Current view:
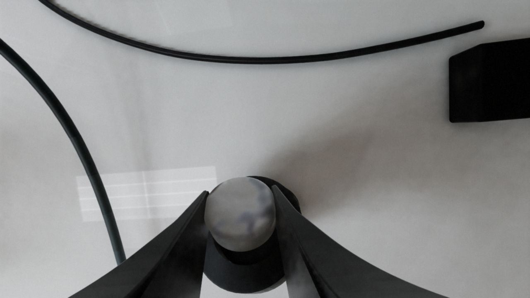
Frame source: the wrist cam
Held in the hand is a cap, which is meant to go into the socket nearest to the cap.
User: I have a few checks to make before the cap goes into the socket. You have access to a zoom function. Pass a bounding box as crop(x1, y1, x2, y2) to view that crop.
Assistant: crop(180, 150, 320, 290)
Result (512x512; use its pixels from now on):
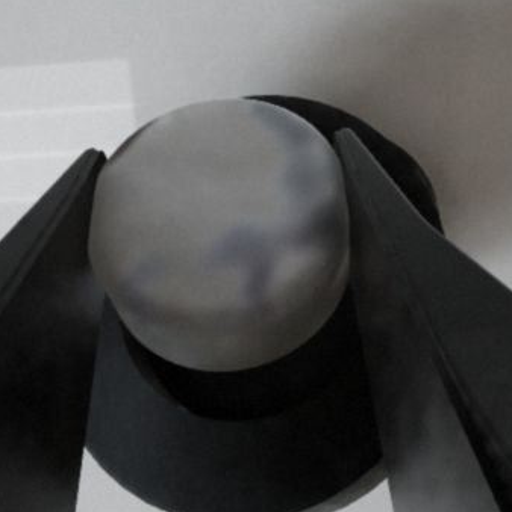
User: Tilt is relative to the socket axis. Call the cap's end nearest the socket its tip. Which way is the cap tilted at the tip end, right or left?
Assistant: Left
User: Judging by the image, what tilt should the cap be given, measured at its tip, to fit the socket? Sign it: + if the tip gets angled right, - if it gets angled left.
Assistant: 6.8°
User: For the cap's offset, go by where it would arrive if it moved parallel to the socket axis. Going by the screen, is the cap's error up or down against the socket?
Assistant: The error is up on the screen.
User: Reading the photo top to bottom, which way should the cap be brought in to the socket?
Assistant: Toward the bottom
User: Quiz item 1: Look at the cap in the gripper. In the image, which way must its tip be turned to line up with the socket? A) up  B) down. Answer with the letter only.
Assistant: A
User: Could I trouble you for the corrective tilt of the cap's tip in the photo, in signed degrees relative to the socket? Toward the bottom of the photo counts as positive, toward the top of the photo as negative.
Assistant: -11.7°
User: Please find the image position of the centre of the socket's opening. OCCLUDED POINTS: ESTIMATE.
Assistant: (243, 275)
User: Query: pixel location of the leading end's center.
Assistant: (231, 249)
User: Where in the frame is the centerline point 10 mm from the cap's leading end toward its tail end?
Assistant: (224, 218)
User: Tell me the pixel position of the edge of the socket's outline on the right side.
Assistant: (374, 268)
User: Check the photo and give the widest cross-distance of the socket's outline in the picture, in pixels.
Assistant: 274
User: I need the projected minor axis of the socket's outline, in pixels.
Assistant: 247
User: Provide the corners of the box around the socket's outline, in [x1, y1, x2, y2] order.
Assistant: [118, 154, 374, 421]
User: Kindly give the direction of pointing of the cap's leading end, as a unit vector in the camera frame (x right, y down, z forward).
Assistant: [0.05, 0.73, 0.68]
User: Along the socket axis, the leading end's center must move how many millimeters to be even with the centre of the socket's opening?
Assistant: 8.8 mm
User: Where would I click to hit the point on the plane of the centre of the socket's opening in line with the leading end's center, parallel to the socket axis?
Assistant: (244, 263)
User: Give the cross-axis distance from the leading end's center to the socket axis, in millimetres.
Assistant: 2.1
